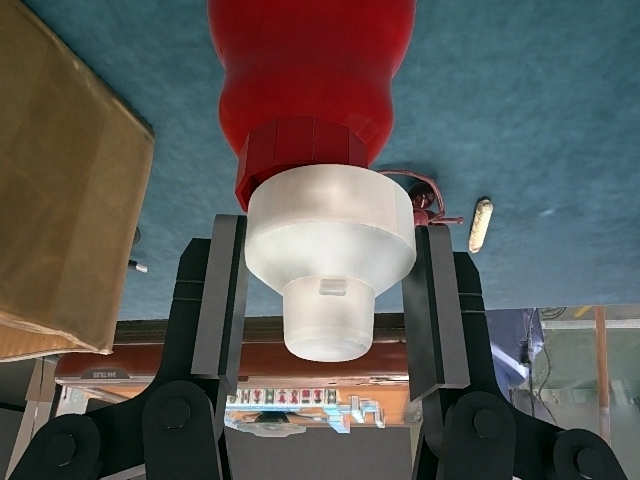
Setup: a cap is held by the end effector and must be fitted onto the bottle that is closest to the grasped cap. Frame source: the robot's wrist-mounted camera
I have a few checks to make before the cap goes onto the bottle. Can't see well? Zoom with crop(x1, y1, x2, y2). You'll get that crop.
crop(190, 120, 530, 460)
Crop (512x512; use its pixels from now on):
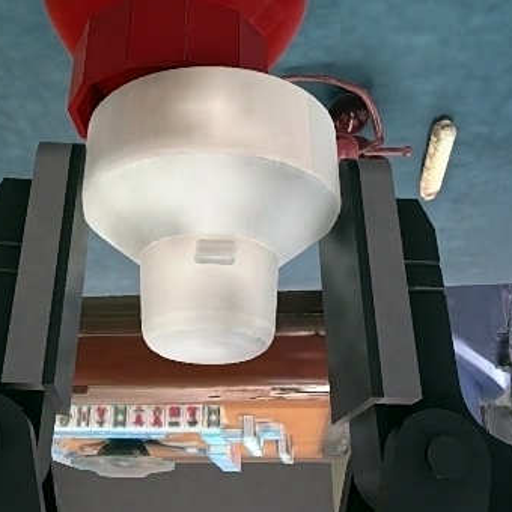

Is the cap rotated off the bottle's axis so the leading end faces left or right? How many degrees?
0.0°

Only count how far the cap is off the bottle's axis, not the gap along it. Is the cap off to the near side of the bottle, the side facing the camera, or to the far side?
near

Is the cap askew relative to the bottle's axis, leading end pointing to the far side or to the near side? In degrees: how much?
Far side, 1.1°
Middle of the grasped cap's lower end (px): [211, 139]
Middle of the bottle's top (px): [169, 120]
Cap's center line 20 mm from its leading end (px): [209, 248]
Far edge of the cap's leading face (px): [206, 195]
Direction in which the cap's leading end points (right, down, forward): [0.02, -0.88, 0.47]

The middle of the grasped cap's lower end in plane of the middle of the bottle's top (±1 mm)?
No
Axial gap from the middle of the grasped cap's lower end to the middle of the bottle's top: 0.5 cm
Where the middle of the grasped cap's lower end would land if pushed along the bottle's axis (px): [211, 113]
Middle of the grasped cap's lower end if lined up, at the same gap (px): [168, 145]
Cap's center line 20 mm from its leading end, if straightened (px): [209, 249]
